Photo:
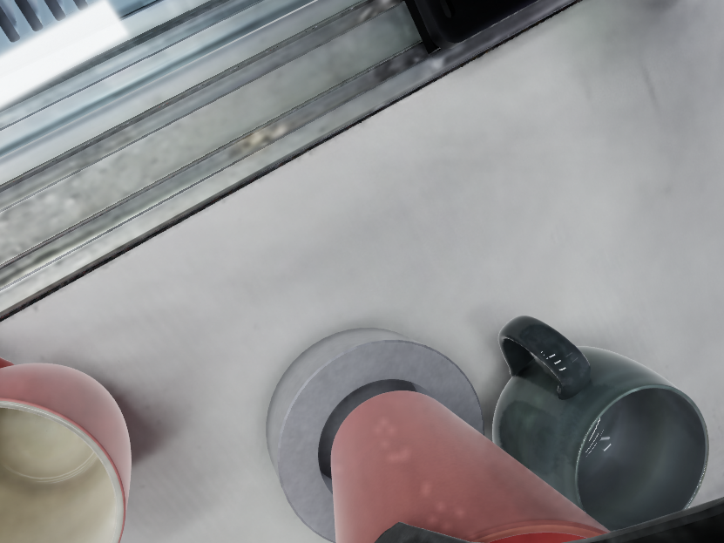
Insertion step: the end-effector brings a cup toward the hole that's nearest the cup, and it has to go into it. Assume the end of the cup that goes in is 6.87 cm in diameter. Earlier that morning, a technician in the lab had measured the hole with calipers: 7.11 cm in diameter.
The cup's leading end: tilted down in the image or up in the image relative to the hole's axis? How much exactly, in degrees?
6 deg up
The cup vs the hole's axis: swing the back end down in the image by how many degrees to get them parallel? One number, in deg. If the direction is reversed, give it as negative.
-6
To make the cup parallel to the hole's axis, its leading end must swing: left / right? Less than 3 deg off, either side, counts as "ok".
left
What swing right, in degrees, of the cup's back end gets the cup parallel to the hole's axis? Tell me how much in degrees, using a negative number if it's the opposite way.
+6
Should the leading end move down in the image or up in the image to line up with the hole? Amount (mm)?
8 mm down
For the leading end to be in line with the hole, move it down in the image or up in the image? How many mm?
8 mm down
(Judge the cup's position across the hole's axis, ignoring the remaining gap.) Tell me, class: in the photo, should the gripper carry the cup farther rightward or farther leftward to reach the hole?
It should carry it farther rightward.
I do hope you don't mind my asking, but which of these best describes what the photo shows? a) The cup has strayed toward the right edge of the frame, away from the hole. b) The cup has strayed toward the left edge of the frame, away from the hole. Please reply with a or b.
b
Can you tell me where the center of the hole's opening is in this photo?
(386, 447)
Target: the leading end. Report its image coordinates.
(395, 451)
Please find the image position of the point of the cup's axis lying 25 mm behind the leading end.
(409, 477)
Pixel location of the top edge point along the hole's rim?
(387, 379)
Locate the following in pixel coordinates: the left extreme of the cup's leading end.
(330, 455)
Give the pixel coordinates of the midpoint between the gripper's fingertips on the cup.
(421, 527)
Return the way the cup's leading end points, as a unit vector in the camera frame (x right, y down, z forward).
[-0.20, -0.26, 0.94]
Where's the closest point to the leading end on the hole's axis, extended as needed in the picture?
(404, 466)
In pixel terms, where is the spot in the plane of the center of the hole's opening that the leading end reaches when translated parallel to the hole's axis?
(378, 433)
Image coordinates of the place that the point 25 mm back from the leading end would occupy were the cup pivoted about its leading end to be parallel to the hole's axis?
(415, 471)
